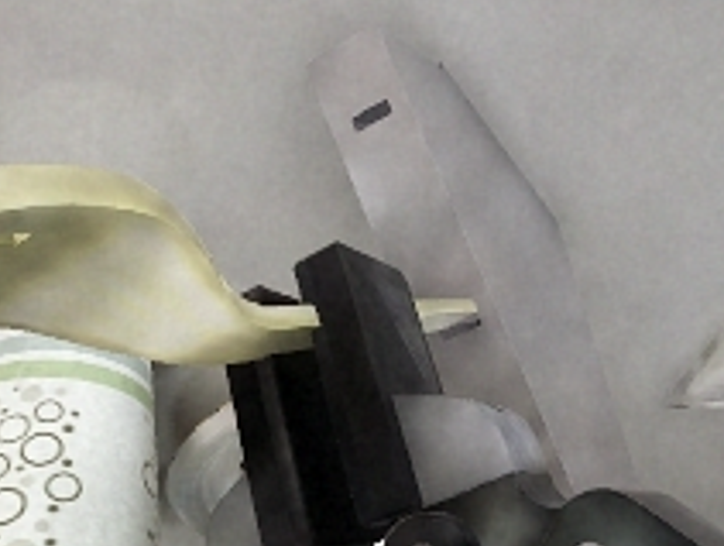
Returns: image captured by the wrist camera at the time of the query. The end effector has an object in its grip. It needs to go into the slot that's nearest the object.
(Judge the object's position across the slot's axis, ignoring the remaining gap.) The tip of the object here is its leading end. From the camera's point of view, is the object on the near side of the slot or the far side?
The near side.
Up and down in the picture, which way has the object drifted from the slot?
Up
